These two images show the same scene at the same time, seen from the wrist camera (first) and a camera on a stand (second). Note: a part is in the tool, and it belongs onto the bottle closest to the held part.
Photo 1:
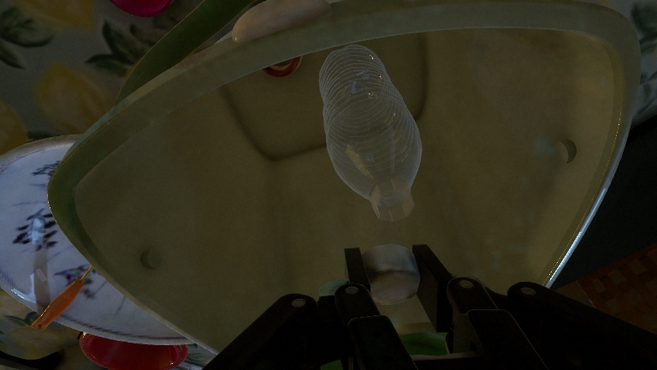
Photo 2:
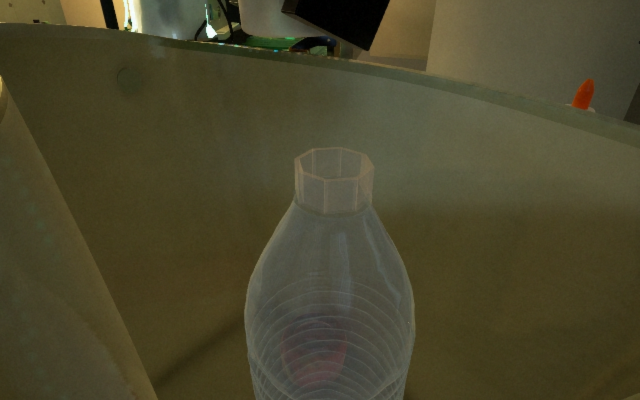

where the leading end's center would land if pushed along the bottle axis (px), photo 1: [373, 214]
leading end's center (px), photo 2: [297, 29]
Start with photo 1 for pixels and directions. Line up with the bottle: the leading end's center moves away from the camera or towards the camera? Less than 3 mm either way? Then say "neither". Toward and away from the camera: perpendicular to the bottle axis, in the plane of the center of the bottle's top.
neither
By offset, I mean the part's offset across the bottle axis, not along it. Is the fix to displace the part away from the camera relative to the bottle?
No
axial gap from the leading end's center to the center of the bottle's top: 34.0 mm
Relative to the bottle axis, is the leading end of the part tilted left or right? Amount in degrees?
right, 2.1°
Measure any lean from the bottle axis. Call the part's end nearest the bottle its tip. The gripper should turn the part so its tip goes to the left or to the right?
So the tip goes to the left.
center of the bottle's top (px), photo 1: [393, 206]
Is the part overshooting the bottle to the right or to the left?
left
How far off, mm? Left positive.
11.9 mm
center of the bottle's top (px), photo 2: [333, 162]
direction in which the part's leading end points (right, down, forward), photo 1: [-0.04, -0.63, 0.78]
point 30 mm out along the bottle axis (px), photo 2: [337, 52]
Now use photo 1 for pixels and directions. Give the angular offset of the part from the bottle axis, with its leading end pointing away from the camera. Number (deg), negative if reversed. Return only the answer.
-1.2
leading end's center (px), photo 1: [385, 262]
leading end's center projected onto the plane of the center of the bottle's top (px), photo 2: [299, 152]
